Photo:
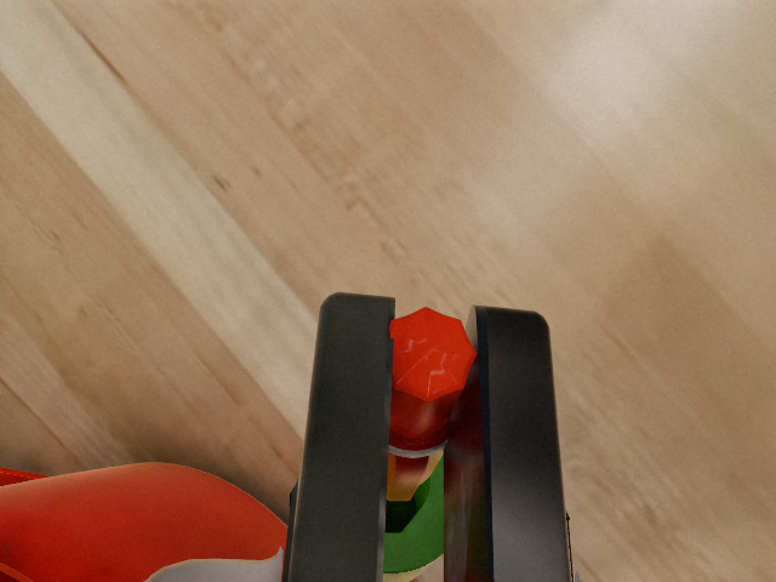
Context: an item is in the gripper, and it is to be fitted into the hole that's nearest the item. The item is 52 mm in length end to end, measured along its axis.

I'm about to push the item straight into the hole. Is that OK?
Yes. It's lined up and straight, so guide it straight in.

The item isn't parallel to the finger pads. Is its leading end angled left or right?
Right
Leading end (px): (398, 455)
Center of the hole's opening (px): (389, 486)
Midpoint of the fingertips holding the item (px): (425, 365)
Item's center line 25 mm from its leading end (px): (409, 420)
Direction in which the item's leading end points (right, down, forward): [-0.04, 0.33, 0.94]
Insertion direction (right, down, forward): [-0.05, 0.35, 0.93]
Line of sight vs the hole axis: 9.4 deg

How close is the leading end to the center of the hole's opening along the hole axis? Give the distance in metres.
Can't tell exactly from nearly end-on: probably 0.0120 to 0.0290 m. A side view would settle it.
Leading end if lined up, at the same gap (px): (398, 456)
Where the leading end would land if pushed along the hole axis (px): (389, 484)
